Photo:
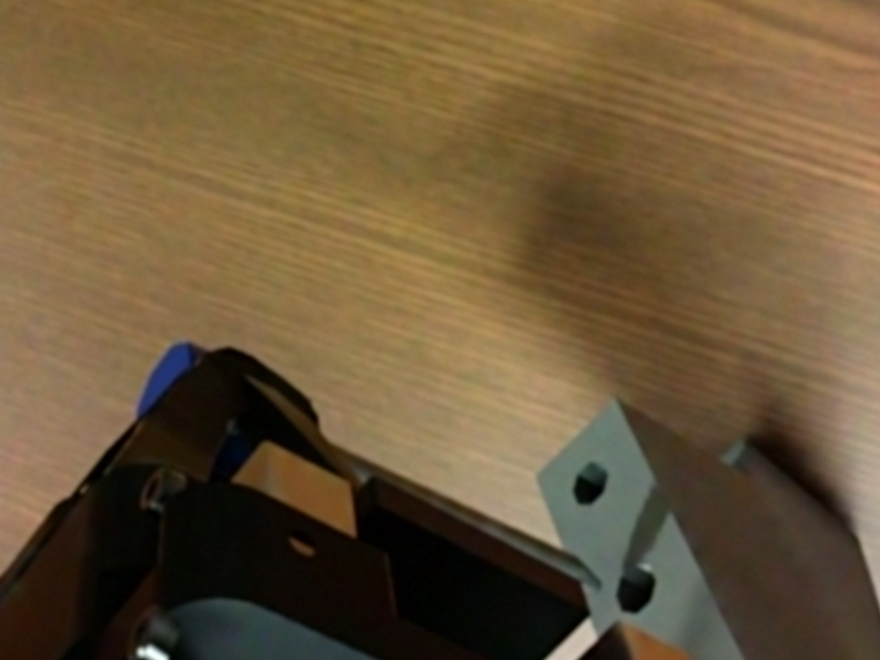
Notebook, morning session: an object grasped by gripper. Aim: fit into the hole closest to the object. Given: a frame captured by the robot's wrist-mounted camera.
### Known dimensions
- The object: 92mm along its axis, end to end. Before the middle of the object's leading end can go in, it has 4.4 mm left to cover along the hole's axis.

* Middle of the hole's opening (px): [635, 588]
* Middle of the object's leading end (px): [598, 587]
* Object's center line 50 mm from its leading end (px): [377, 487]
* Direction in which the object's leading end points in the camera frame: [0.81, 0.44, 0.38]
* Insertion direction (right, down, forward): [0.78, 0.47, 0.42]
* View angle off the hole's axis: 47°
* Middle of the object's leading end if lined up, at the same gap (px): [618, 580]
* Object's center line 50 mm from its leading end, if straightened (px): [389, 481]
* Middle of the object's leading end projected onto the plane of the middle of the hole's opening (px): [614, 595]
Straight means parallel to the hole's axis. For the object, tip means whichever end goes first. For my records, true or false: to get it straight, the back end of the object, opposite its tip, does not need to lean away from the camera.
True
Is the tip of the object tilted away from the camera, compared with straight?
No
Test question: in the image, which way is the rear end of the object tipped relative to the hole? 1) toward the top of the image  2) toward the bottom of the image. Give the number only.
2
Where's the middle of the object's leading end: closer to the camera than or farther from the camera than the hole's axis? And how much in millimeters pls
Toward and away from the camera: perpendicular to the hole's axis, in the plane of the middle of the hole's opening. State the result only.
Farther, 4.1 mm
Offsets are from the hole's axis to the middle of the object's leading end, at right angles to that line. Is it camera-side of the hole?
No.
